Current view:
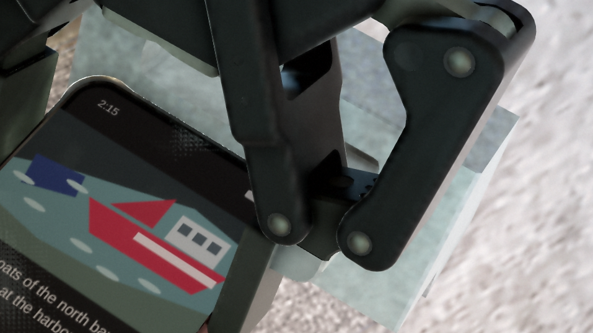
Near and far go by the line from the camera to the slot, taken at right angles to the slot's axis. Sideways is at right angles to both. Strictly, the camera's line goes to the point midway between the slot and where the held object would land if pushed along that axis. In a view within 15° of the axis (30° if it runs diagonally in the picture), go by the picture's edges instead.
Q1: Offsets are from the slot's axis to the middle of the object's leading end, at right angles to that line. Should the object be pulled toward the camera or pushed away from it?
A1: pulled
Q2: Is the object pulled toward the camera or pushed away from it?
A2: pushed
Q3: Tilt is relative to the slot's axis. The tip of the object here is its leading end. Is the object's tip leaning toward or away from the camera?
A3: It's leaning toward the camera.
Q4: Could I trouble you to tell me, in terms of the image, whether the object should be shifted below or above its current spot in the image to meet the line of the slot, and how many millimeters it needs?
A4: Below, 5.9 mm
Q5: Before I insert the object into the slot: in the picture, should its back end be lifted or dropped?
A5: Lifted
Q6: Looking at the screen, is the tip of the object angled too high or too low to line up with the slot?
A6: Too high
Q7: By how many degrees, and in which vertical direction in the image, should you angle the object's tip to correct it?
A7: 9° down
